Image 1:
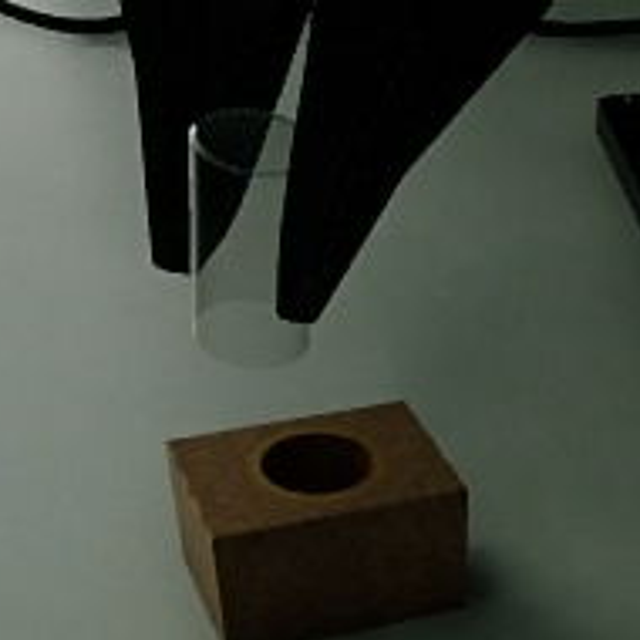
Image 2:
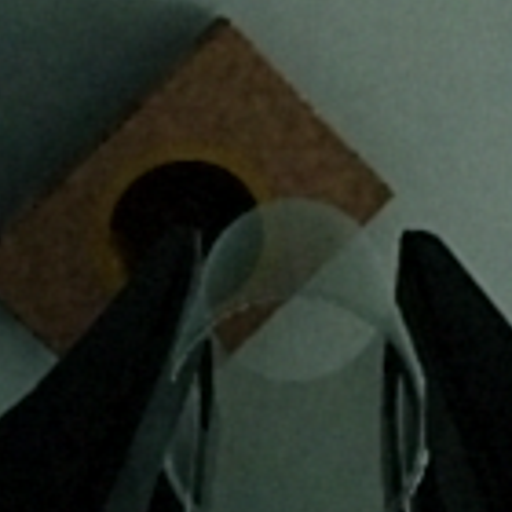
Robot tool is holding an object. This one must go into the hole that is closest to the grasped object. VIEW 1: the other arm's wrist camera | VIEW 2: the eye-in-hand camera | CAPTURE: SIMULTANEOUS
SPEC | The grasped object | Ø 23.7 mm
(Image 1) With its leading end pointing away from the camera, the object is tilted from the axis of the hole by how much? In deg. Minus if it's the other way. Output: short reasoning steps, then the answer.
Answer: If it were straight, the object would be seen about 63° from end-on
It's seen about 56° from end-on
Its back end leans 63 - 56 = 7° nearer to the camera, so its leading end points further from the camera
So: 7
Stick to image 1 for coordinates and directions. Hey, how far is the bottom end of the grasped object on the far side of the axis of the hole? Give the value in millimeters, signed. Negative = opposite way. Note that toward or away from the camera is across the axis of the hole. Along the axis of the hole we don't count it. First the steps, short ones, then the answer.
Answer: Image 1: leading end at [251, 334], hole at [317, 462]
Image 2: leading end at [294, 289], hole at [186, 237]
Let g be the gap along the axis, d the offset away from image 1's camera, and s the offset to the right in image 1
s ≈ -11.5 mm
In image 1 it looks 26.0 mm out along the axis: 0.85 g + 0.53 d + 0.01 s = 26.0
In image 2 it looks 8.2 mm out along the axis: 0.27 g + 0.88 d + 0.4 s = 8.2
Solving: g = 26.8 mm, d = 6.3 mm
So: 6.3
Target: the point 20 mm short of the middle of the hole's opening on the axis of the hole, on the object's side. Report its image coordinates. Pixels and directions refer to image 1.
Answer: [311, 378]
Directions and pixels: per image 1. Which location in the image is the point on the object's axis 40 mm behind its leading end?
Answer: [255, 142]
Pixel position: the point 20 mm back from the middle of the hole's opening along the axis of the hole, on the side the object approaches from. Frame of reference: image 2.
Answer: [190, 277]
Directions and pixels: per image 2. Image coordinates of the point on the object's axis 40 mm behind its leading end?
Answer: [293, 424]
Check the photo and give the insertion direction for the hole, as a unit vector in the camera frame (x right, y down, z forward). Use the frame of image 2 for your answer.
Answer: [-0.14, -0.08, 0.99]
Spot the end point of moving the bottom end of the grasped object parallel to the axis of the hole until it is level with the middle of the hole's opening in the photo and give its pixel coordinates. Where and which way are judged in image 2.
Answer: [269, 234]
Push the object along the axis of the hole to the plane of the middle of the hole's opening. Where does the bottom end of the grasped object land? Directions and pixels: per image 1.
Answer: [263, 449]
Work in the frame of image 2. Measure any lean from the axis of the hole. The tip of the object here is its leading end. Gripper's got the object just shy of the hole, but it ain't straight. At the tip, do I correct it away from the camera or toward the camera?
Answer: Toward
